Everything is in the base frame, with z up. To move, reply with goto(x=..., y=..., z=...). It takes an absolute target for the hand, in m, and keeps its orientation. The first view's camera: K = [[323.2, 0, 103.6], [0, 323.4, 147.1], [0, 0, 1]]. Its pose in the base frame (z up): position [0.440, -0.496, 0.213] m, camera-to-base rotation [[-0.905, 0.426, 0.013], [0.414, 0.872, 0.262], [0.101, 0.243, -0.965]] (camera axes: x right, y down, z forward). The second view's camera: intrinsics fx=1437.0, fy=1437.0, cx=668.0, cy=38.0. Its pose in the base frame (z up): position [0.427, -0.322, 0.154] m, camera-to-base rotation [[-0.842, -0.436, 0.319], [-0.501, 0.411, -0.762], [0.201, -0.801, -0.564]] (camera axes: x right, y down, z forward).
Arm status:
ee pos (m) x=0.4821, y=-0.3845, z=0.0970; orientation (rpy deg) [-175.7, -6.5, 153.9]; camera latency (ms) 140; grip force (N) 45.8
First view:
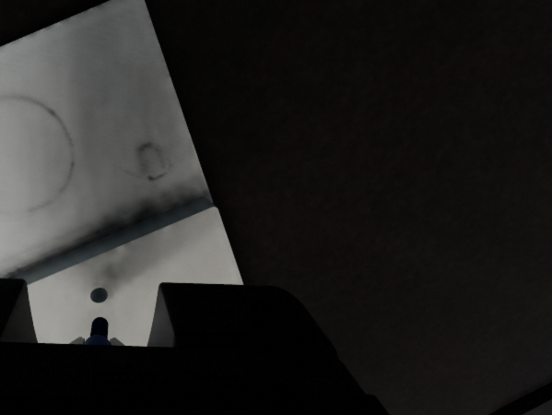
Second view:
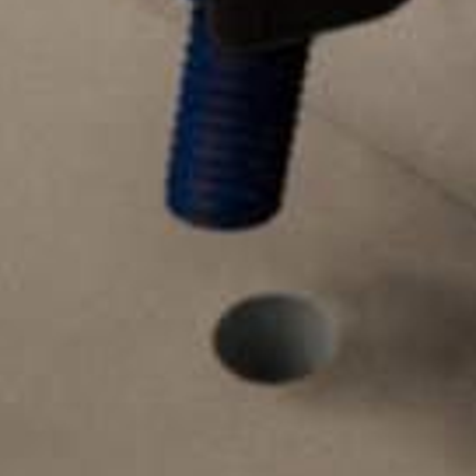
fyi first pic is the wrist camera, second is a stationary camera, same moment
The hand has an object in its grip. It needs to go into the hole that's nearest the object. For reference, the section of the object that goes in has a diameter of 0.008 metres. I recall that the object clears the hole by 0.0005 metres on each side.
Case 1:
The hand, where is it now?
x=0.4821, y=-0.3845, z=0.0970

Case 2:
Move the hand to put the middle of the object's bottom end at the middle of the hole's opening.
goto(x=0.4795, y=-0.3881, z=0.0818)

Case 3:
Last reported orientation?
[-175.7, -6.5, 153.9]

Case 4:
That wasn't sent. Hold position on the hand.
goto(x=0.4821, y=-0.3845, z=0.0970)
